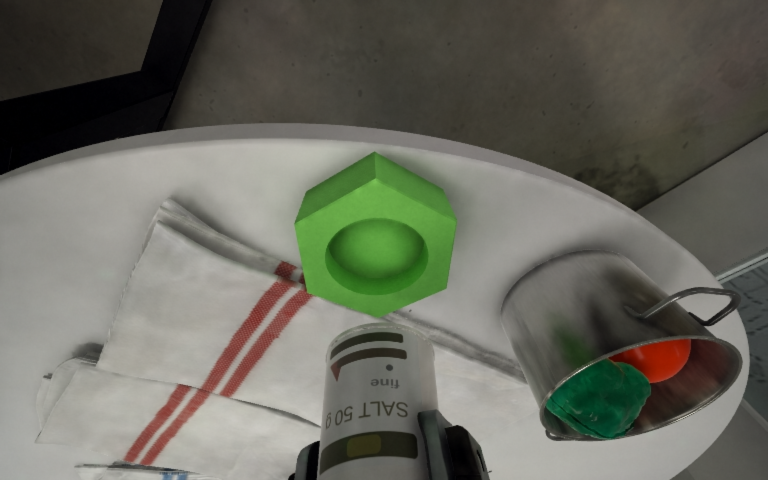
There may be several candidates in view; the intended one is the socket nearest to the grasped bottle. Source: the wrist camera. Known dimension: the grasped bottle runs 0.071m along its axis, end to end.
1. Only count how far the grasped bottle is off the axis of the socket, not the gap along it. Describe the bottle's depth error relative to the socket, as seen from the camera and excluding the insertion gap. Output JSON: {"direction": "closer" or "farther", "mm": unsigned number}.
{"direction": "farther", "mm": 26.9}
